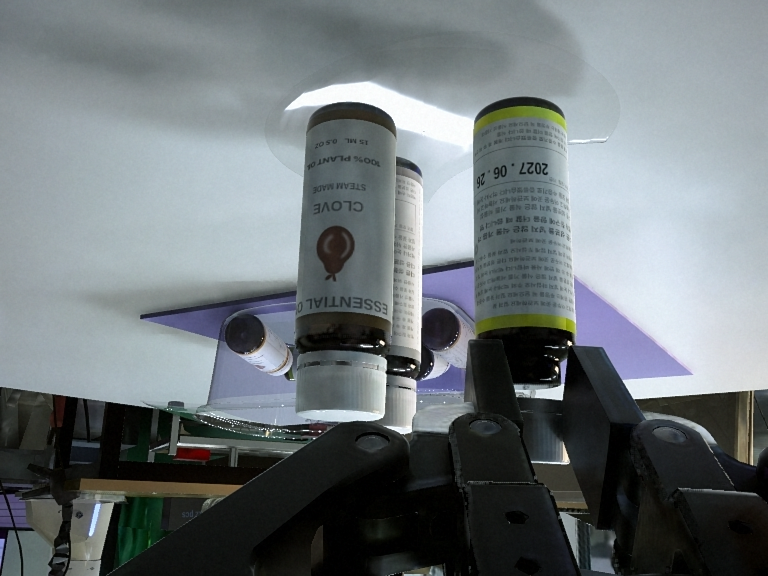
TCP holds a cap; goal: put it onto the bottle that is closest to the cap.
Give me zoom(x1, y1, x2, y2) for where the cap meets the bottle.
zoom(460, 340, 610, 490)
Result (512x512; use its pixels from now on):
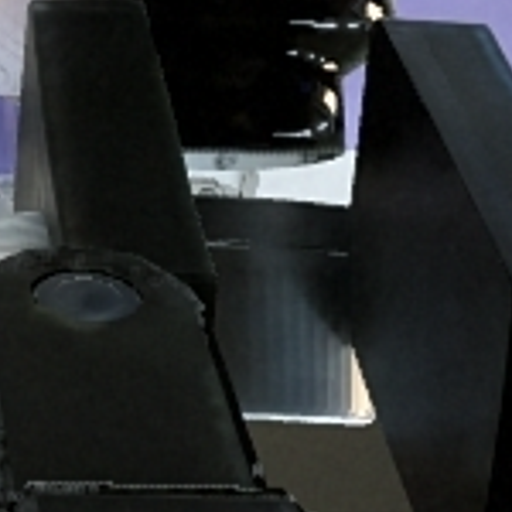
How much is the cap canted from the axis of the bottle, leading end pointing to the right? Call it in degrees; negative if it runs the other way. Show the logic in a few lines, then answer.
Leading end at (219,207)
10 mm back along its center line: (217,357)
If it were straight, that would be at (223,357)
The difference has a component of 6.3 px to the left
At about 15.14 px/mm, that's 6.3 / 15.14 = 0.4 mm
Its tail end leans asin(0.4 / 10) = 2° that way, so its leading end points to the right
So: 2
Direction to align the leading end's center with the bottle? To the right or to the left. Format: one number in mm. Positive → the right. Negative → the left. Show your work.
Leading end at (219,207), bottle at (226,152)
Gap along the axis ≈ 3.8 mm
Pushed straight on, it lands at (217,153)
Its miss has a component of 8.6 px to the left
Scale that way ≈ 14.86 px/mm
Offset = 8.6 / 14.86 = 0.6 mm
So: 0.6
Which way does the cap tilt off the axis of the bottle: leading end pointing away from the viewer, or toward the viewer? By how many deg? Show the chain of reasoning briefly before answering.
If it were straight, the cap would be seen about 82° from end-on
It's seen about 86° from end-on
Its tail end leans 86 - 82 = 4° away from the viewer, so its leading end points toward the viewer
So: 4° toward
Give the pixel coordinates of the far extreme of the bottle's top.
(226,171)
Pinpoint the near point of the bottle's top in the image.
(226,131)
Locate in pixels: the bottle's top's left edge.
(107,152)
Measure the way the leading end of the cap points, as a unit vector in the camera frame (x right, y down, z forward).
[0.05, -0.98, 0.21]
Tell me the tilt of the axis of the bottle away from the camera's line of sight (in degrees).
81
